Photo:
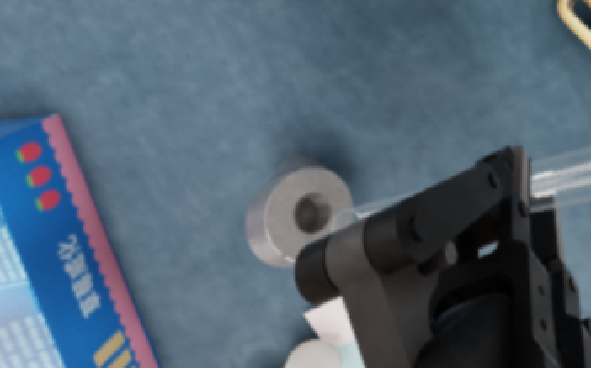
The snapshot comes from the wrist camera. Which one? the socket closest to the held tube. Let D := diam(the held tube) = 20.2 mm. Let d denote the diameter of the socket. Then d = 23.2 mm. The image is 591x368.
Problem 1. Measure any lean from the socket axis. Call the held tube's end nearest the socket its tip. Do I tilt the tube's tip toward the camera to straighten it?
No.

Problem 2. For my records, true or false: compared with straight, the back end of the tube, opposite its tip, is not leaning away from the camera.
False

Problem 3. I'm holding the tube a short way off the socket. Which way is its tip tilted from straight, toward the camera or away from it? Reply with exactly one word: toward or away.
toward

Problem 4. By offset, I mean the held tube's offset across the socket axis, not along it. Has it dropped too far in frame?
Yes

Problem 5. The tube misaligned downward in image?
Yes
